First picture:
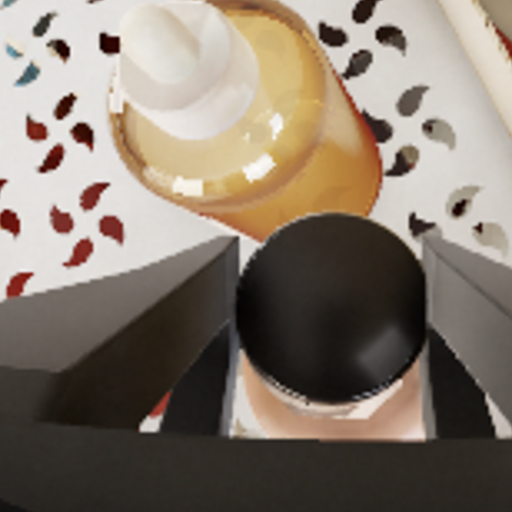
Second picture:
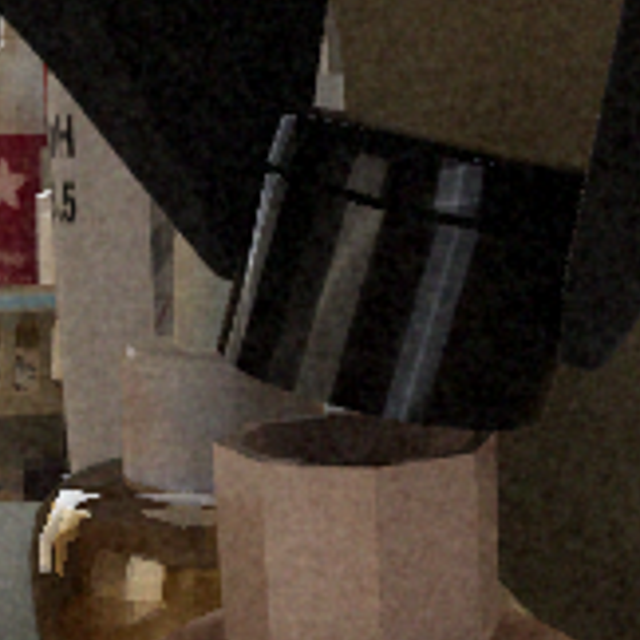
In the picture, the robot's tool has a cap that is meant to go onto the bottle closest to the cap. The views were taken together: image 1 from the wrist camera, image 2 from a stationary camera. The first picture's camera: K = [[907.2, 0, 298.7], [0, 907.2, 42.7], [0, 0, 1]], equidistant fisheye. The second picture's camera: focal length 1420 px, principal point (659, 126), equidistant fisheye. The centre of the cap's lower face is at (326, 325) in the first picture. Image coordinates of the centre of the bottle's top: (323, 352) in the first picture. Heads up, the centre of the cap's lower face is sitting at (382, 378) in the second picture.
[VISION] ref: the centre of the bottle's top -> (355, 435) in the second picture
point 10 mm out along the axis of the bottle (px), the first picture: (307, 346)
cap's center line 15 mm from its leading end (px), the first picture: (326, 312)
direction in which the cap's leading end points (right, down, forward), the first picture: [0.03, 0.41, 0.91]
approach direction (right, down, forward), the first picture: [0.25, 0.39, 0.88]
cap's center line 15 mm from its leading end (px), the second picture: (421, 191)
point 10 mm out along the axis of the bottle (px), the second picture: (352, 306)
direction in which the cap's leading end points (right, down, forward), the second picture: [-0.22, 0.98, -0.01]
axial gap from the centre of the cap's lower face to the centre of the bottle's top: 3.9 mm
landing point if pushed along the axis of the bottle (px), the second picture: (383, 426)
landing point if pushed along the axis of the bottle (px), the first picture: (332, 327)
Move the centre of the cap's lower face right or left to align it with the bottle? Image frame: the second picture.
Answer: left
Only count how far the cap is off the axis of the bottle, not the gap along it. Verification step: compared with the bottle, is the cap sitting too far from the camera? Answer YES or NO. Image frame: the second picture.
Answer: YES
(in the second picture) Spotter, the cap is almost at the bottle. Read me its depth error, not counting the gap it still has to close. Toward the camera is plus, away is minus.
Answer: -3.4 mm
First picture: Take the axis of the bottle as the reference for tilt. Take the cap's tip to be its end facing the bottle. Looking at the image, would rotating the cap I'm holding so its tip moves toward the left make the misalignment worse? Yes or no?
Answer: Yes
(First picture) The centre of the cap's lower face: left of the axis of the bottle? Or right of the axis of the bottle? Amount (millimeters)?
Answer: right, 1.4 mm
